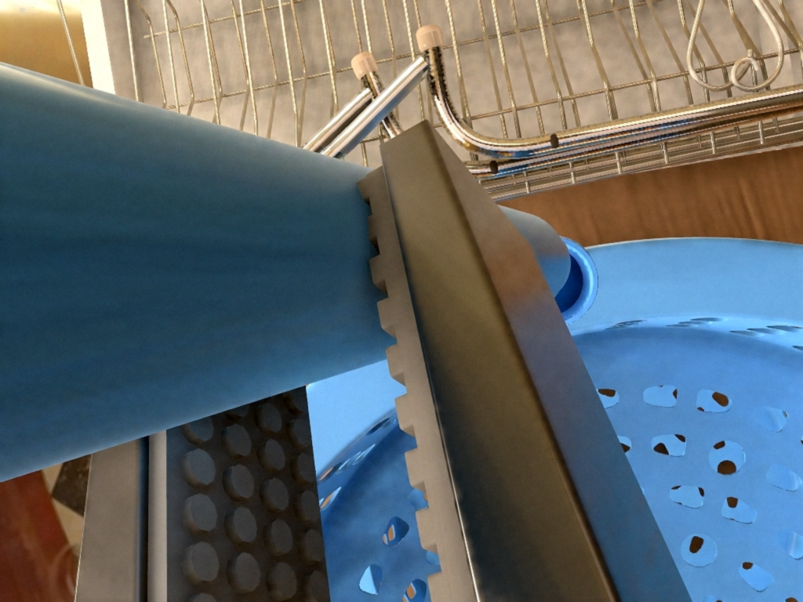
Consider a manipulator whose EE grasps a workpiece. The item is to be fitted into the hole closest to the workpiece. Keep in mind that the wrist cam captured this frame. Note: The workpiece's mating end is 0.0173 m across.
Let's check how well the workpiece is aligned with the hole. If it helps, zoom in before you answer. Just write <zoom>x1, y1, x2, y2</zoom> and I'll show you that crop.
<zoom>420, 160, 620, 360</zoom>
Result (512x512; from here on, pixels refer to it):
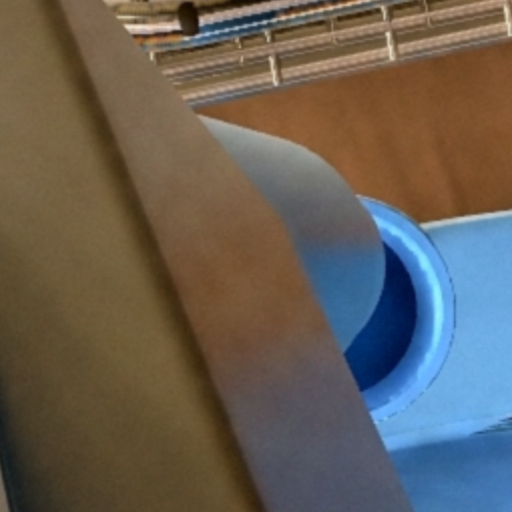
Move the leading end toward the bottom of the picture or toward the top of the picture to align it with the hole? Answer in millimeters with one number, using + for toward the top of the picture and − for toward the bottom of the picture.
-4.3
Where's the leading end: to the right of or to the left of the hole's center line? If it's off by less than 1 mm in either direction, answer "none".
left
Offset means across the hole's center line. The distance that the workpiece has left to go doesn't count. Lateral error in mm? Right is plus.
-4.9 mm
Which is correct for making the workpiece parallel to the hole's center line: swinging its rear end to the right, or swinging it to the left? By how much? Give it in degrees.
Can't tell exactly from this view: probably between 31° left and 28° right. I'd look again from closer, or from another side.
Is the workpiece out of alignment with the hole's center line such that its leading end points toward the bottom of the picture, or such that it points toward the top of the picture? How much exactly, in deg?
Can't tell exactly from this view: probably between 29° up and 30° down. A closer look or another angle would help.
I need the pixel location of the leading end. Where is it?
[288, 266]
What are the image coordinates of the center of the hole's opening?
[336, 313]
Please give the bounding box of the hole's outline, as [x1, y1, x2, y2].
[234, 212, 440, 414]
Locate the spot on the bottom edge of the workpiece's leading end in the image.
[287, 363]
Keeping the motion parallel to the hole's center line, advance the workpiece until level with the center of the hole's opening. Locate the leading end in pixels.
[284, 268]
